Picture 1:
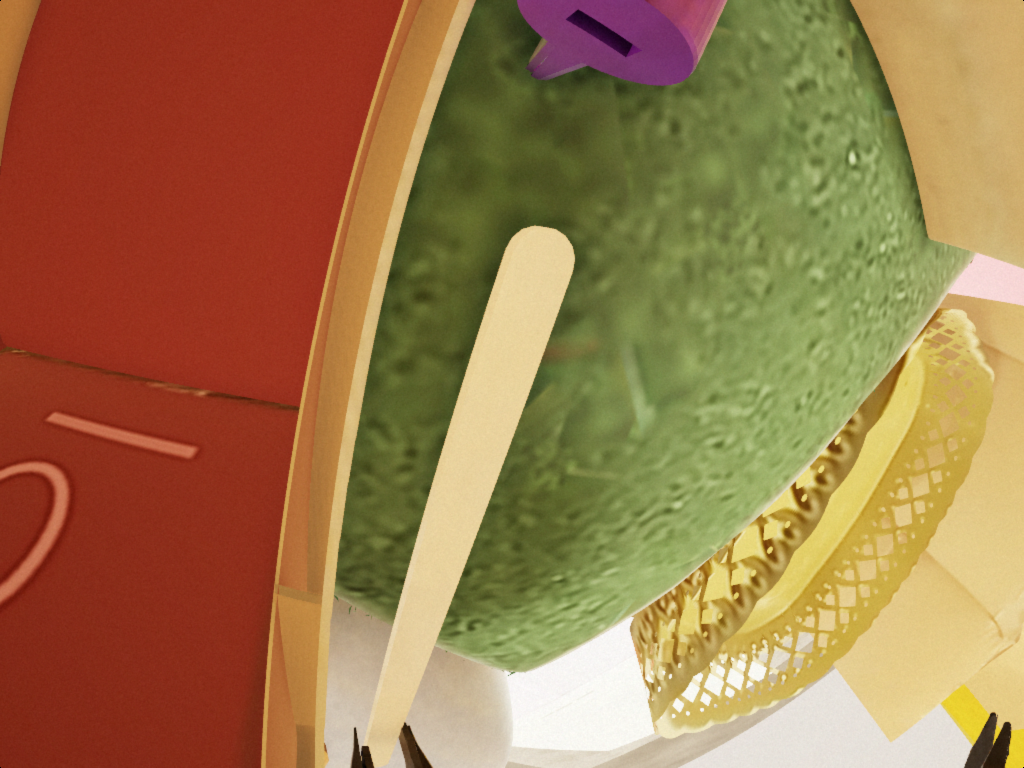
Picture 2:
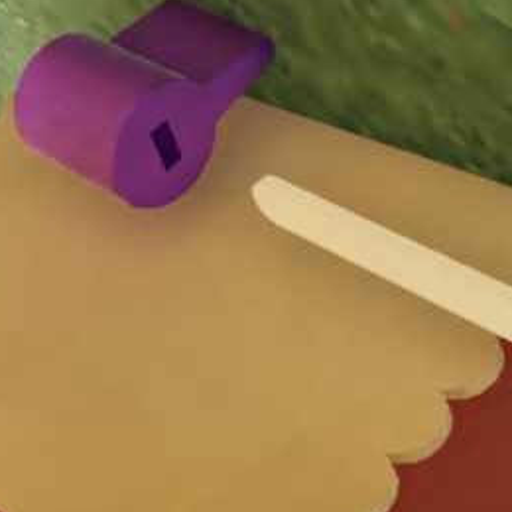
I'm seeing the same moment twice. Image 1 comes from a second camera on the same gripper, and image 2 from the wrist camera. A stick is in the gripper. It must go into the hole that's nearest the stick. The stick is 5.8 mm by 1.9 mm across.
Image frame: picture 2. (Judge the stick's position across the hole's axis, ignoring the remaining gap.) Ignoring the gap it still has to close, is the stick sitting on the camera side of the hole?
Yes
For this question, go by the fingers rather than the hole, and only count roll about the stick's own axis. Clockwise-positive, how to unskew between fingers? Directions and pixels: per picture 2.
-3°
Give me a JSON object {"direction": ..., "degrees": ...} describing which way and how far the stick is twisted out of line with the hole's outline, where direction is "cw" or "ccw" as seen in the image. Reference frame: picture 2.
{"direction": "cw", "degrees": 3}
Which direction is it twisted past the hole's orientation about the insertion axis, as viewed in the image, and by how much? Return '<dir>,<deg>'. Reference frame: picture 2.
clockwise,3
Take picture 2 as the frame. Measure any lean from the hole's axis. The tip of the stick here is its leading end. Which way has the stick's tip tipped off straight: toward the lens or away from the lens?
Away from the lens, by 7°.
